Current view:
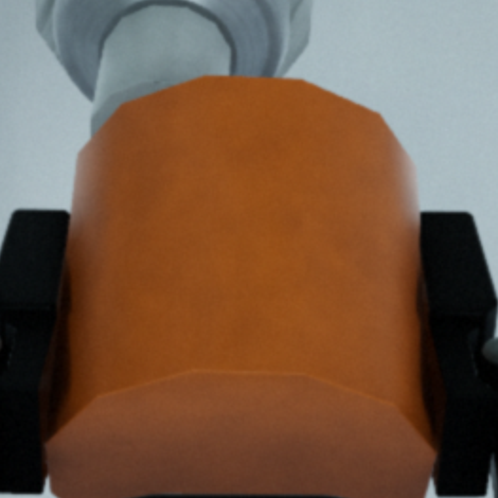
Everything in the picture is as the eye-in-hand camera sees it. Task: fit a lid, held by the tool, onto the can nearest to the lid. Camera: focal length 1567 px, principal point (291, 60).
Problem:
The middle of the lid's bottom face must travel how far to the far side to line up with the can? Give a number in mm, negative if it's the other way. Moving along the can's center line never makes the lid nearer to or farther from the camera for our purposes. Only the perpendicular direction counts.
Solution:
2.6
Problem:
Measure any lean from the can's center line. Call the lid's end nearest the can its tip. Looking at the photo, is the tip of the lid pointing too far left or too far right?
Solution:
It's pointing too far left.
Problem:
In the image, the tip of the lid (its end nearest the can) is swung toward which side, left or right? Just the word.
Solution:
left
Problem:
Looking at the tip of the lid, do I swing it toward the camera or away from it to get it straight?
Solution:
Away
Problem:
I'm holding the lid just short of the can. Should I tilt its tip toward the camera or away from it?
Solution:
Away from the camera.
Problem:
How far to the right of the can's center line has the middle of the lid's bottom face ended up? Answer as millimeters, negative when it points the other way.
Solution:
11.9
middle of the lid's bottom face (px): (245, 186)
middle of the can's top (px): (157, 138)
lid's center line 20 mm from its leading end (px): (243, 320)
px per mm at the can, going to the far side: 6.1
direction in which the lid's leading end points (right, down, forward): [0.00, -0.74, 0.68]
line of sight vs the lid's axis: 52°
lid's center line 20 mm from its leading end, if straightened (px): (241, 291)
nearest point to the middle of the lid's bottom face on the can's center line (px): (150, 194)
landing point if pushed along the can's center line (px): (248, 129)
